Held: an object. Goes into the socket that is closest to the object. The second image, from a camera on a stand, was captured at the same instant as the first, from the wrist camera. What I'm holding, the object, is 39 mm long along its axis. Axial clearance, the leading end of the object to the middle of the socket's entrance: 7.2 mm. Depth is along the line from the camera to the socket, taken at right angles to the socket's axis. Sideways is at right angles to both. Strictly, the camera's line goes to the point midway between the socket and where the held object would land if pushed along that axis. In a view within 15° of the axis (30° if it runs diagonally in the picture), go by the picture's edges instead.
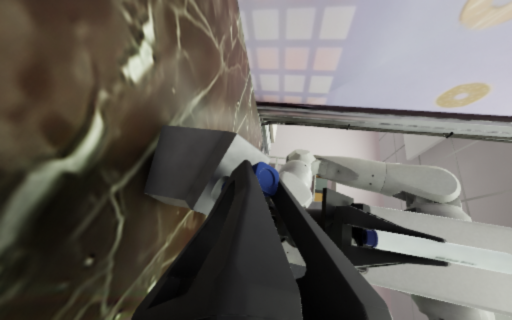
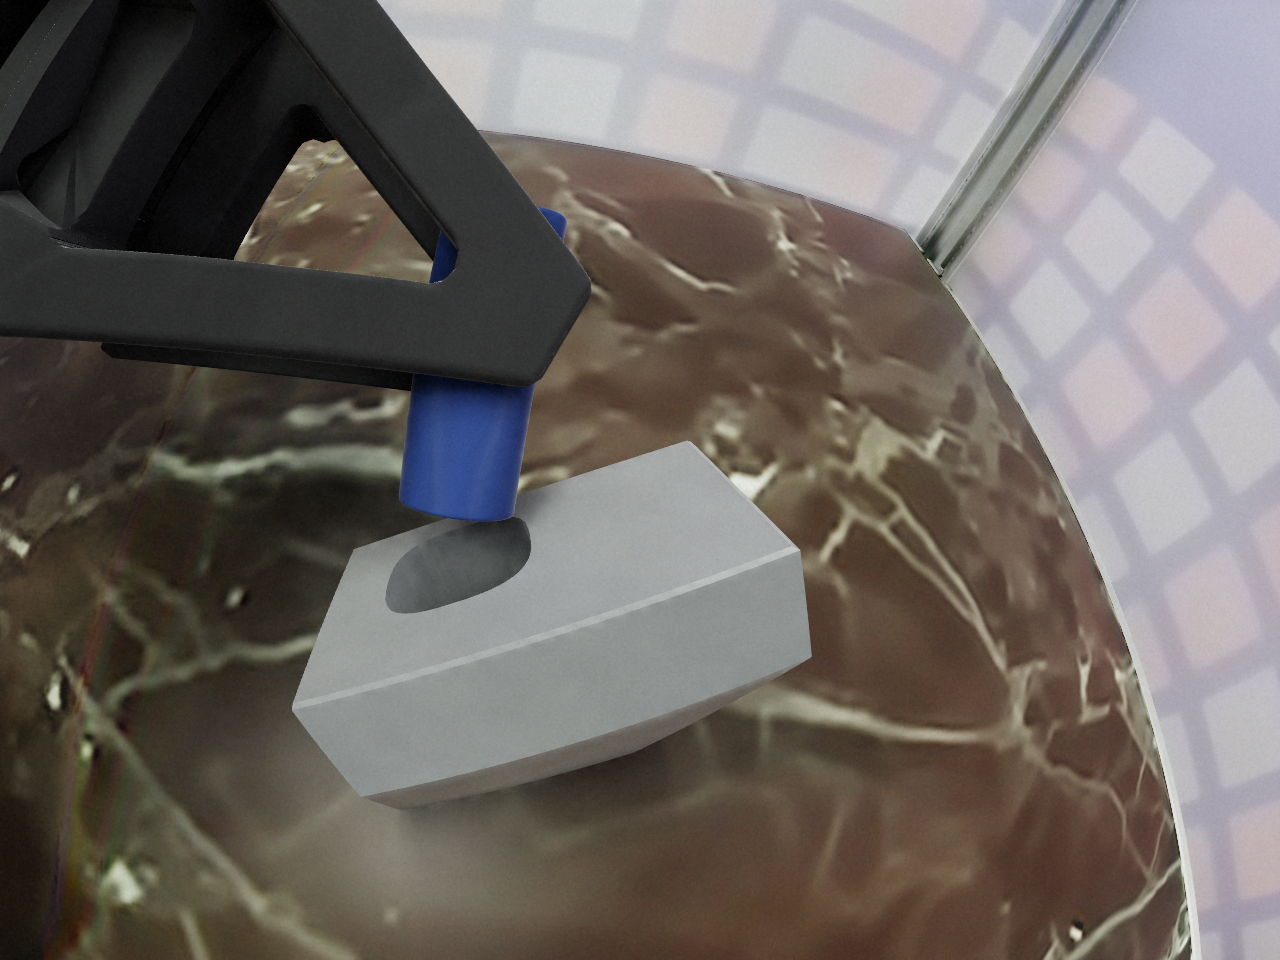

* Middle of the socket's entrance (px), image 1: (226, 191)
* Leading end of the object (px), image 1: (231, 191)
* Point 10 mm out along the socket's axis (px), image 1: (232, 196)
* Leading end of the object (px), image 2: (456, 506)
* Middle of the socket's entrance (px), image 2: (457, 560)
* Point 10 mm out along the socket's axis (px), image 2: (429, 497)
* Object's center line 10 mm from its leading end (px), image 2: (466, 432)
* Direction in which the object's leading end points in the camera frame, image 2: [-0.18, 0.98, 0.12]
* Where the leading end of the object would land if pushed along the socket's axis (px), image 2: (474, 551)
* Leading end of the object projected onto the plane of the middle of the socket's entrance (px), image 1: (226, 187)
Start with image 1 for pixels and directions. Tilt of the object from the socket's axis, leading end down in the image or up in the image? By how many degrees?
25 degrees down
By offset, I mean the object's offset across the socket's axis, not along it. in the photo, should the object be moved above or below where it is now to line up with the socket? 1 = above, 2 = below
2
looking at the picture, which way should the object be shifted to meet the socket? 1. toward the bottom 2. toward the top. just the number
1
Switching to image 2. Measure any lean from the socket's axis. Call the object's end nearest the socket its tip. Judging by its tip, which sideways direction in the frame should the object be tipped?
Right
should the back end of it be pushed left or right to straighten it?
left
